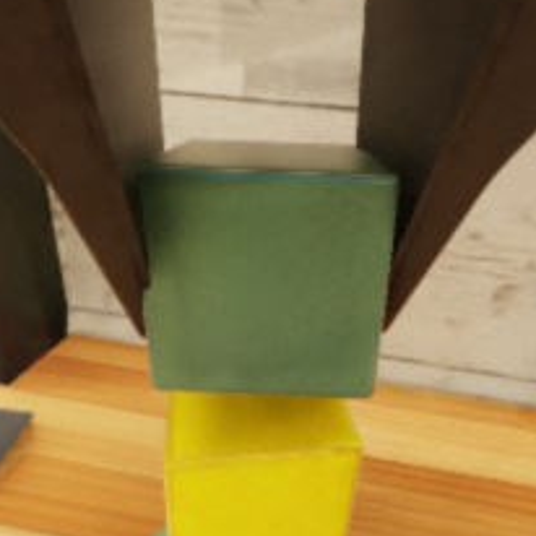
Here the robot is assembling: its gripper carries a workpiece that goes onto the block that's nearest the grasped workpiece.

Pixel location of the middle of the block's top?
(255, 389)

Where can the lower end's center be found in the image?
(268, 344)

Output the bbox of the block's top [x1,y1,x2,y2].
[162, 338, 366, 464]

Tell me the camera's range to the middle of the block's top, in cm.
8.2 cm

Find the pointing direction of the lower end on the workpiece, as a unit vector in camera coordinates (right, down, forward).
[-0.03, 0.92, 0.39]

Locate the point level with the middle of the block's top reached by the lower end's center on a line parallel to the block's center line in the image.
(266, 389)

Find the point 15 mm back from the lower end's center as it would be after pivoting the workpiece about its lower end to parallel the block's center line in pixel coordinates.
(273, 256)

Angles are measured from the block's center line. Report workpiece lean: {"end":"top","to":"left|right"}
{"end":"top","to":"left"}

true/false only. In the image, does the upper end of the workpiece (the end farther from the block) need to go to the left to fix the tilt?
false

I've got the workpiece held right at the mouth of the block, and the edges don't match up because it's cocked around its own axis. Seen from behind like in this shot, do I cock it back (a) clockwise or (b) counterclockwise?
b

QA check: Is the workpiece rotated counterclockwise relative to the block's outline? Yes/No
No

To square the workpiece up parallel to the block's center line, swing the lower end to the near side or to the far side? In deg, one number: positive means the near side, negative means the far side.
-5

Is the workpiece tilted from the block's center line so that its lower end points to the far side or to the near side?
near side
